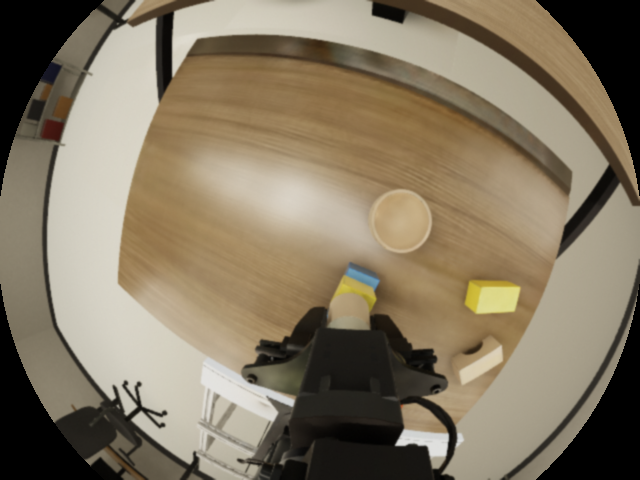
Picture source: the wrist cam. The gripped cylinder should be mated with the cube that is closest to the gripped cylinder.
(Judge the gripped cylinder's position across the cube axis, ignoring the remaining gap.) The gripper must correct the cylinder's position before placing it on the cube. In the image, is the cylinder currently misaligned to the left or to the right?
To the left

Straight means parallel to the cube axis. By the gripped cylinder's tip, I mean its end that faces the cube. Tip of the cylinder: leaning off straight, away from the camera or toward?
Toward

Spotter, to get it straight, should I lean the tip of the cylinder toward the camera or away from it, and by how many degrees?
Away from the camera, 11°
